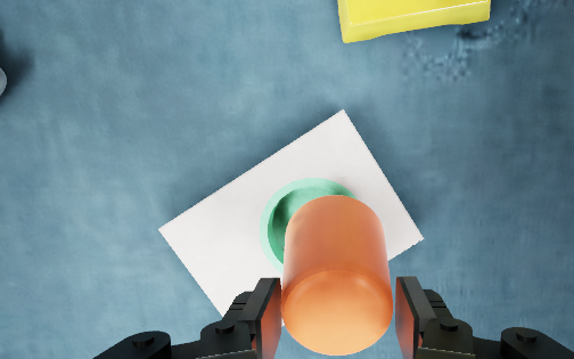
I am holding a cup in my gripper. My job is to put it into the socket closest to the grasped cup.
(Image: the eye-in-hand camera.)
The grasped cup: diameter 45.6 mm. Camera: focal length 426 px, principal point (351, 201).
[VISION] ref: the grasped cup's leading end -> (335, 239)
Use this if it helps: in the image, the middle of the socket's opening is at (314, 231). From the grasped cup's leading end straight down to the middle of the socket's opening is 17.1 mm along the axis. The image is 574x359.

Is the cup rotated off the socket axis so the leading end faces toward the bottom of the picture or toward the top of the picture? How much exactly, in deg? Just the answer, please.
Up, 14.9°
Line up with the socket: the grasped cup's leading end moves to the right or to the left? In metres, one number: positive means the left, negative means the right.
+0.011
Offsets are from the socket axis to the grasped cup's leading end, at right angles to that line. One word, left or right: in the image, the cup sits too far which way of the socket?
right
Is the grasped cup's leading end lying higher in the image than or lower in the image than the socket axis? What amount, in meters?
0.000 m
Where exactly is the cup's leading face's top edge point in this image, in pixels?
(334, 194)
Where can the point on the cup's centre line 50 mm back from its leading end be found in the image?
(333, 309)
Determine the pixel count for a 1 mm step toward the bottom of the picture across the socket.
2.0
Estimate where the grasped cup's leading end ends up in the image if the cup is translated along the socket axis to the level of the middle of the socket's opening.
(335, 231)
